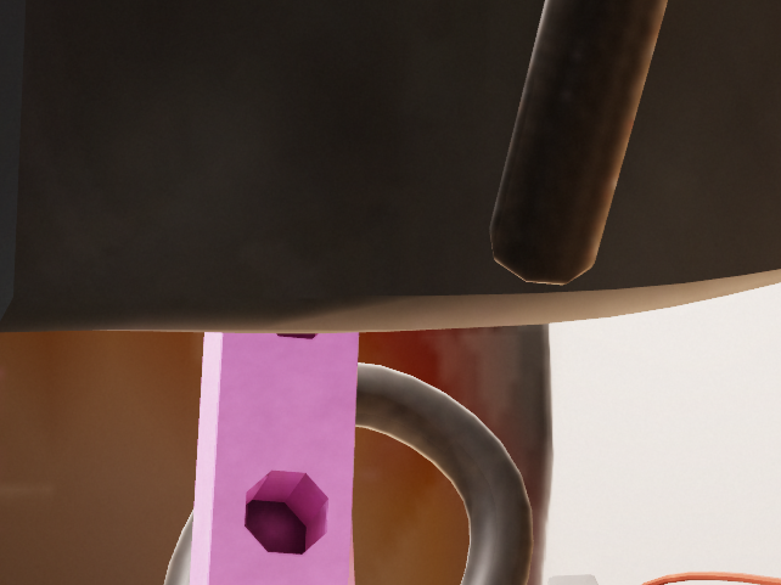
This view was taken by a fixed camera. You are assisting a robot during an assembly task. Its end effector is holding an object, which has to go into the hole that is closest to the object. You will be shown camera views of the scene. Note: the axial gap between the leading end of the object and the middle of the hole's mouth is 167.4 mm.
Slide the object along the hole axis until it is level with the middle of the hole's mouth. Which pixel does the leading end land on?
[327, 515]
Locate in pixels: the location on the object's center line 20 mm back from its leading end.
[569, 138]
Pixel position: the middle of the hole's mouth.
[286, 512]
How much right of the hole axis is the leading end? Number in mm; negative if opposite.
8.0
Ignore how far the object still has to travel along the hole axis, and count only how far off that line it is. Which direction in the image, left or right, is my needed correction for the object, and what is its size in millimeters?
Left, 8.0 mm
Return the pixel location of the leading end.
[538, 256]
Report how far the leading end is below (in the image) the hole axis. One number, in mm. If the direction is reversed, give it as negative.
0.4
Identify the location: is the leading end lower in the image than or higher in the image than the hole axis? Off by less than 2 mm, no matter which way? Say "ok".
ok
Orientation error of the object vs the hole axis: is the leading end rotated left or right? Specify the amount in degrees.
left, 0.3 degrees
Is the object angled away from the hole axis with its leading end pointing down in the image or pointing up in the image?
down
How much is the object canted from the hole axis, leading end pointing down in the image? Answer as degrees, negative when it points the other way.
33.2
